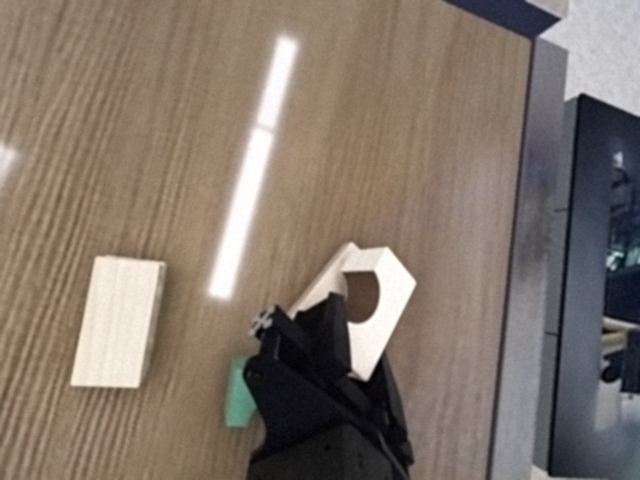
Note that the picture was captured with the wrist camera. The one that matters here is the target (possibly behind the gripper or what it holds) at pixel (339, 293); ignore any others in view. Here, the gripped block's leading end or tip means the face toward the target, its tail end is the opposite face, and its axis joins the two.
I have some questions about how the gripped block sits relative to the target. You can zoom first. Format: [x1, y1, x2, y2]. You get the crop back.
[210, 220, 440, 450]
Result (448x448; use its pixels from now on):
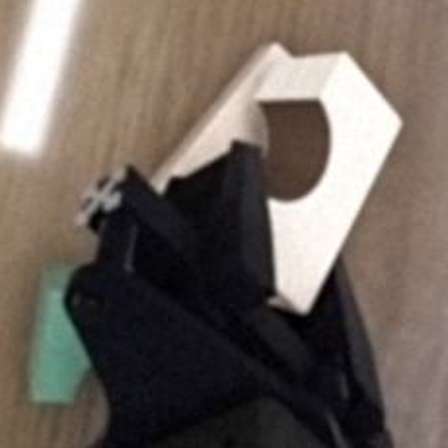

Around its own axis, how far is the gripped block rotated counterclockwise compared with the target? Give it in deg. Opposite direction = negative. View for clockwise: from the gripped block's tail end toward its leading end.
0

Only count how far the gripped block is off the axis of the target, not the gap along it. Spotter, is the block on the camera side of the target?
Yes

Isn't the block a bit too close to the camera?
Yes

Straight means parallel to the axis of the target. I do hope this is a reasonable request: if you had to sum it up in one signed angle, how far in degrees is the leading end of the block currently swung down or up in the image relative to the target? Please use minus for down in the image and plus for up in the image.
-6°

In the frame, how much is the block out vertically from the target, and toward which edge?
8 mm, toward the bottom edge

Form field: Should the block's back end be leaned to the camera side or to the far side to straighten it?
The back end should be leaned 18° to the camera side.

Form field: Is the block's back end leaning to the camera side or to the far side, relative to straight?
The back end leans 18° to the far side.

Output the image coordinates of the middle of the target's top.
(251, 142)

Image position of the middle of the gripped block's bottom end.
(255, 171)

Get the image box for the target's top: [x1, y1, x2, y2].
[156, 40, 339, 249]

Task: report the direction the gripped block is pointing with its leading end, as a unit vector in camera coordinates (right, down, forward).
[-0.59, 0.09, 0.80]

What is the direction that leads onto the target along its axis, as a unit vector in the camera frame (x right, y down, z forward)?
[-0.29, 0.08, 0.95]

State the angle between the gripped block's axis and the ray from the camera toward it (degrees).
40

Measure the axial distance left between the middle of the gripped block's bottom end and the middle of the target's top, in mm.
13

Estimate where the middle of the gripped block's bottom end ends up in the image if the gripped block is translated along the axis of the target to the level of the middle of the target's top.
(240, 167)

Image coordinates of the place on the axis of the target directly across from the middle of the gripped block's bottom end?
(267, 145)
